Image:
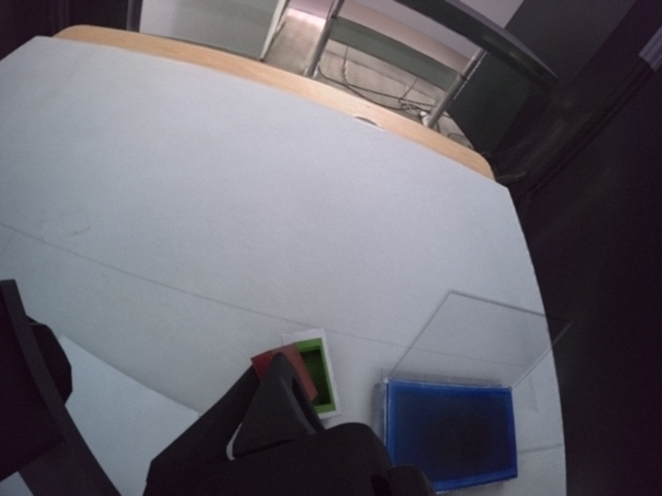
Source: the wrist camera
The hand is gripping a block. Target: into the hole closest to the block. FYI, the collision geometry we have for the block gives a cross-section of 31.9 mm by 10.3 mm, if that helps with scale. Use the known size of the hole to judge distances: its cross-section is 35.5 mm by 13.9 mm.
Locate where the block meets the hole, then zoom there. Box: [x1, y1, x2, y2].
[220, 300, 360, 440]
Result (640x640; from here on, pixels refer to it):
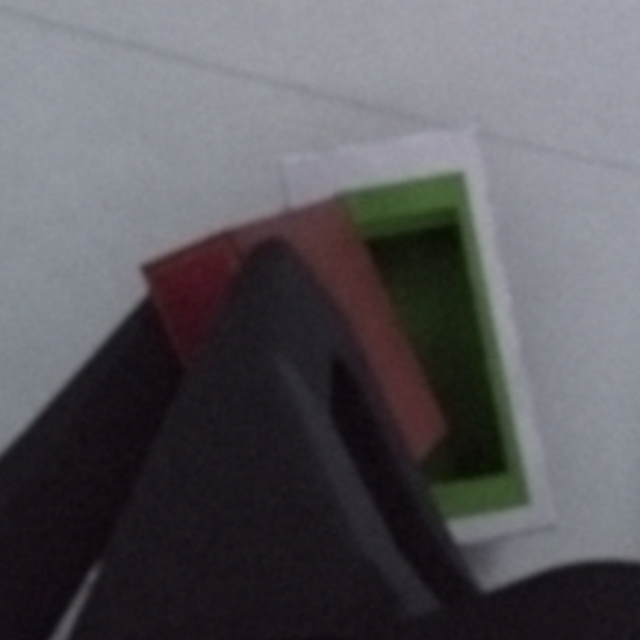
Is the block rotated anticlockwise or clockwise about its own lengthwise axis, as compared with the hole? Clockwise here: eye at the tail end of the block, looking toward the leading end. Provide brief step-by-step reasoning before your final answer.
Across its leading end, its midline runs from (308, 207) to (413, 441)
Matched to the hole, that would run from (333, 200) to (387, 447)
So it's rolled about 12° anticlockwise
=> Anticlockwise
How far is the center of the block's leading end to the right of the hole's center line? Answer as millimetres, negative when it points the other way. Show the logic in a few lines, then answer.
Leading end at (360, 325), hole at (430, 348)
Gap along the axis ≈ 4.7 mm
Pushed straight in, it lands at (362, 328)
Its miss has a component of 67.7 px to the left
Scale that way ≈ 7.96 px/mm
Offset = 67.7 / 7.96 = 8.5 mm
=> -8.5
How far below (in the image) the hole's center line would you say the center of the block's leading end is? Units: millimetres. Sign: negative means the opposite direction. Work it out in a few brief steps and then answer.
Leading end at (360, 325), hole at (430, 348)
Gap along the axis ≈ 4.7 mm
Pushed straight in, it lands at (362, 328)
Its miss has a component of 19.5 px toward the top of the picture
Scale that way ≈ 7.81 px/mm
Offset = 19.5 / 7.81 = 2.5 mm
=> -2.5
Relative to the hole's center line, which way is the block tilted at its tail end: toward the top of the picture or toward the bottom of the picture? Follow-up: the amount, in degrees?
Unclear from this view: somewhere between 20 degrees up and 20 degrees down. A closer look or another angle would help.
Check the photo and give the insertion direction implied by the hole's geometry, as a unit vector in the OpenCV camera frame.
[-0.02, 0.43, 0.90]
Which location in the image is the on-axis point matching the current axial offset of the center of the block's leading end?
(429, 346)
